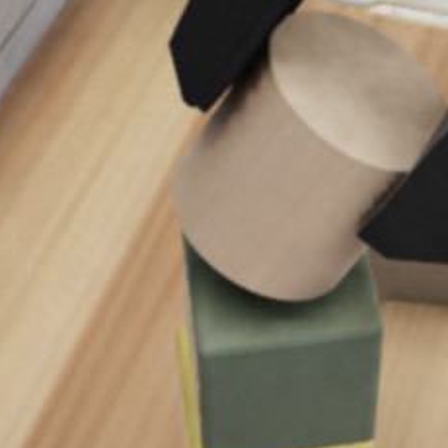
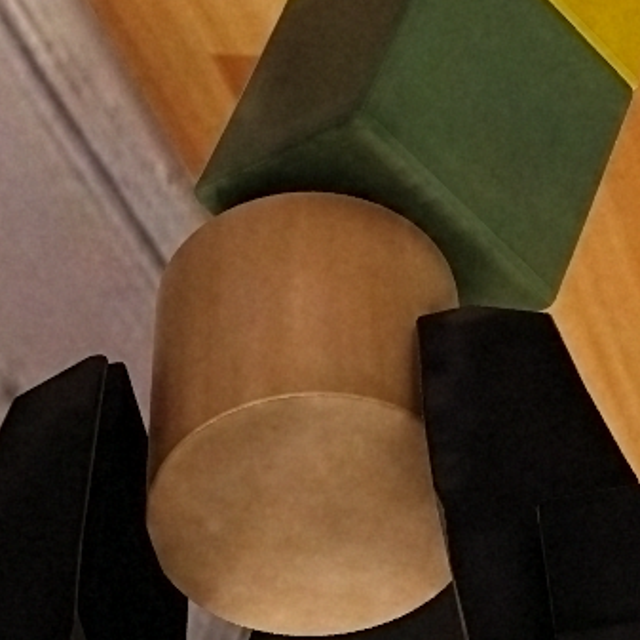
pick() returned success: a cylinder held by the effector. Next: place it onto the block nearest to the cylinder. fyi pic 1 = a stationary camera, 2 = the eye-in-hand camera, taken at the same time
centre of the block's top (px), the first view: [279, 263]
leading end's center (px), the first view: [261, 218]
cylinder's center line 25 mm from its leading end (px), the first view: [350, 104]
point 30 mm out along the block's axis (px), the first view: [279, 112]
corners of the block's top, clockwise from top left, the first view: [179, 204], [352, 186], [387, 327], [196, 351]
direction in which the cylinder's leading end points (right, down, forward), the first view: [-0.53, 0.65, 0.54]
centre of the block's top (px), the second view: [366, 254]
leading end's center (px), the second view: [307, 313]
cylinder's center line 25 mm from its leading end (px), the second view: [313, 496]
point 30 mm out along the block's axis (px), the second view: [247, 512]
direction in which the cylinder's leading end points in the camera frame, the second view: [-0.06, -0.66, 0.75]
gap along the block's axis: 8.0 mm
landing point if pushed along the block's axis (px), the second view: [337, 248]
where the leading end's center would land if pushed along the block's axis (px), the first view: [261, 256]

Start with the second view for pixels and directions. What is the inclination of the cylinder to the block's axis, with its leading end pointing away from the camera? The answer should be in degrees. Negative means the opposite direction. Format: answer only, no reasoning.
24

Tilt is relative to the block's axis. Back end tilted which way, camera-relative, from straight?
Toward the camera.

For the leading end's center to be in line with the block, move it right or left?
right

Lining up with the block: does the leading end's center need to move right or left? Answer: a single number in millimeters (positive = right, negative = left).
2.7

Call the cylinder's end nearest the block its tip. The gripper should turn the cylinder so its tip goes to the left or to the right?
So the tip goes to the right.

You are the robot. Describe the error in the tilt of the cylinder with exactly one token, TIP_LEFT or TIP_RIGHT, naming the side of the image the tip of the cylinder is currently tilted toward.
TIP_LEFT

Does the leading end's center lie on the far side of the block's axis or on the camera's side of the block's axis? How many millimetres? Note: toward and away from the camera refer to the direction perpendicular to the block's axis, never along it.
far side, 1.2 mm

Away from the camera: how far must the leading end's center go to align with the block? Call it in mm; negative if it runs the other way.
-1.2
